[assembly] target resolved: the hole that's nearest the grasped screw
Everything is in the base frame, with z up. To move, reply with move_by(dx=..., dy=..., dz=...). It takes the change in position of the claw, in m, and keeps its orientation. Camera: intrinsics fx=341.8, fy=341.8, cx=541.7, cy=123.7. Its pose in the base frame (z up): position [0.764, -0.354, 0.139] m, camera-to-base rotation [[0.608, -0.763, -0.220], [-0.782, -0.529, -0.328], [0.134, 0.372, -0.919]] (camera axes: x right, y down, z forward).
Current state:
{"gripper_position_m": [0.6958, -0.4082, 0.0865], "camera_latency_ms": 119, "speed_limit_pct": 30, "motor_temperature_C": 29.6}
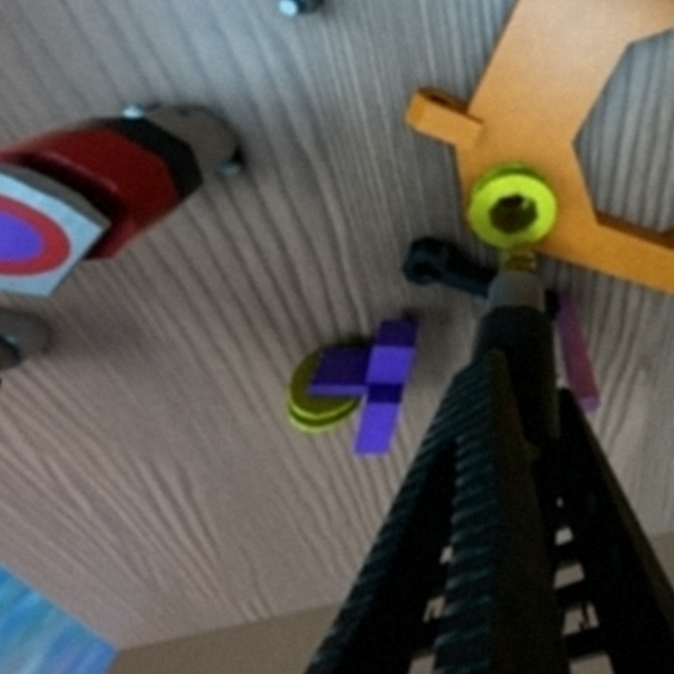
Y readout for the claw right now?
-0.4082 m
